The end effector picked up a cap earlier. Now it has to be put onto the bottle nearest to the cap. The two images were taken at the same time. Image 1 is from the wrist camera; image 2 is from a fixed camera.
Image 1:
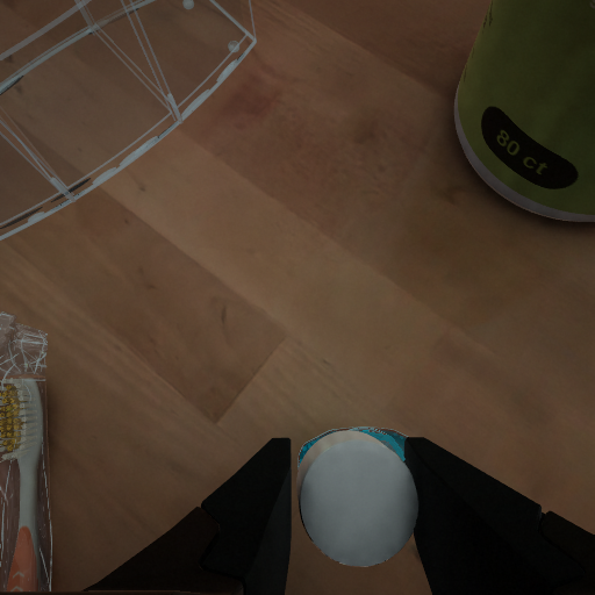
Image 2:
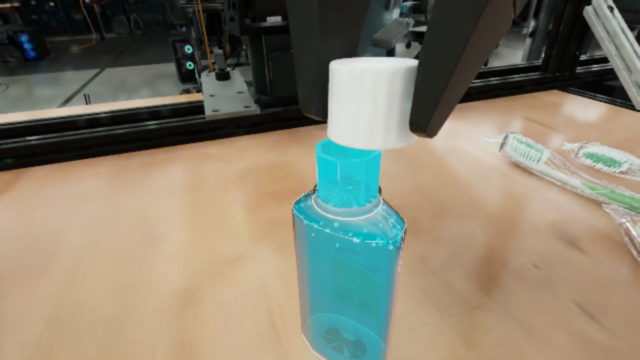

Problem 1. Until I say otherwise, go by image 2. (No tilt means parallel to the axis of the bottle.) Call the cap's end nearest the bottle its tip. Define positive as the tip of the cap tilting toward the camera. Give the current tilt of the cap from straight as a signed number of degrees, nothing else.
5
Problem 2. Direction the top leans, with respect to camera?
Away from the camera.
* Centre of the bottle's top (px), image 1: (372, 470)
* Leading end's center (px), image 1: (349, 484)
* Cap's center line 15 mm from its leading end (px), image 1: (357, 498)
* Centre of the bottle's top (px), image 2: (347, 147)
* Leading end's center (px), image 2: (371, 135)
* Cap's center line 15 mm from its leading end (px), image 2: (374, 75)
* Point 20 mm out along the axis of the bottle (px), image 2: (348, 71)
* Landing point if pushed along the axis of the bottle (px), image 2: (370, 148)
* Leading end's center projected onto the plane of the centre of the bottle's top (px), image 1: (348, 483)
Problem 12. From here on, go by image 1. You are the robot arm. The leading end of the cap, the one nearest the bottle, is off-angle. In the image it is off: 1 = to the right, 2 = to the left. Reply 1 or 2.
2
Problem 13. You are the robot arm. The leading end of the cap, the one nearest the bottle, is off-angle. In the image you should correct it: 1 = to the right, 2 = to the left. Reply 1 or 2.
1
